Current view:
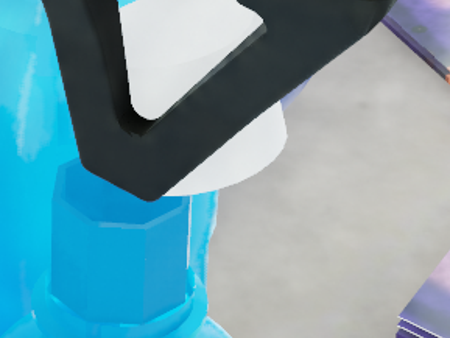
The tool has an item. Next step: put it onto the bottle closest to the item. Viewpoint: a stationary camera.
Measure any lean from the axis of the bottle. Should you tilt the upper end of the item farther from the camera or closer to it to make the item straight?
closer

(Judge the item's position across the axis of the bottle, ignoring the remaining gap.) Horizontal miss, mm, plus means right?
13 mm

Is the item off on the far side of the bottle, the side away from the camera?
Yes

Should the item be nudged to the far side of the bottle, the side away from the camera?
No

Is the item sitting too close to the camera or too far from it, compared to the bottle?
Too far

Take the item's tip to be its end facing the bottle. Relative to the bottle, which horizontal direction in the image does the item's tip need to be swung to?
Left

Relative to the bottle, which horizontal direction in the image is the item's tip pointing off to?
Right

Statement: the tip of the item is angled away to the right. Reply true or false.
true
